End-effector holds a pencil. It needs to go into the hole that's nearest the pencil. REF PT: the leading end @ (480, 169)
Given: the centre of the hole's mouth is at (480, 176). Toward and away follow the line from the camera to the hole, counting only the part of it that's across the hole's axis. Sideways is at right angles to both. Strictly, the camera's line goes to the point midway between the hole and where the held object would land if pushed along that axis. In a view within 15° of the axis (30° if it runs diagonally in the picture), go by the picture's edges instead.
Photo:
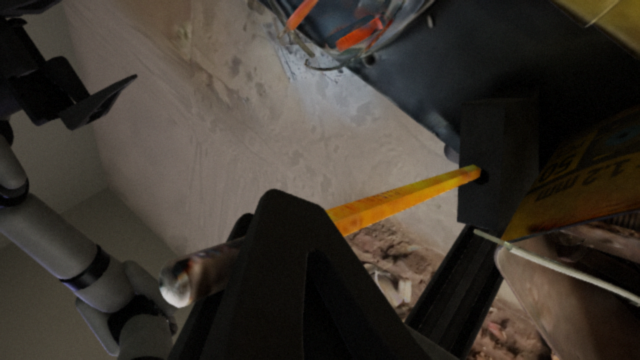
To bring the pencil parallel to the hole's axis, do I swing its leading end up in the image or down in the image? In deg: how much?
up, 1 degree
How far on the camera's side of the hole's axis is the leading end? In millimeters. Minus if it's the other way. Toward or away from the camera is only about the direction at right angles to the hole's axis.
+2.8
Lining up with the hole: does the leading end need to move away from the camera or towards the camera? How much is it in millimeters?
away, 2.8 mm
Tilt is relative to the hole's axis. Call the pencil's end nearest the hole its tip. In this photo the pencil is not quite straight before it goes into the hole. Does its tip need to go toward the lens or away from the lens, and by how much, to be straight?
Toward the lens, 12°
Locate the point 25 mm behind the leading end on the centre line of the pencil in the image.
(468, 173)
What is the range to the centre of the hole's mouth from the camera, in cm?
24.1 cm
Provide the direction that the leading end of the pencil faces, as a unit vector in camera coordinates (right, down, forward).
[0.56, -0.11, 0.82]
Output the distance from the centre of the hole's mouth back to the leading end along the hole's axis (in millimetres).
1.2 mm
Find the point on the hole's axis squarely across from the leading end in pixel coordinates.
(479, 177)
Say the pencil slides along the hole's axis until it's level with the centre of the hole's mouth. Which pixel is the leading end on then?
(481, 168)
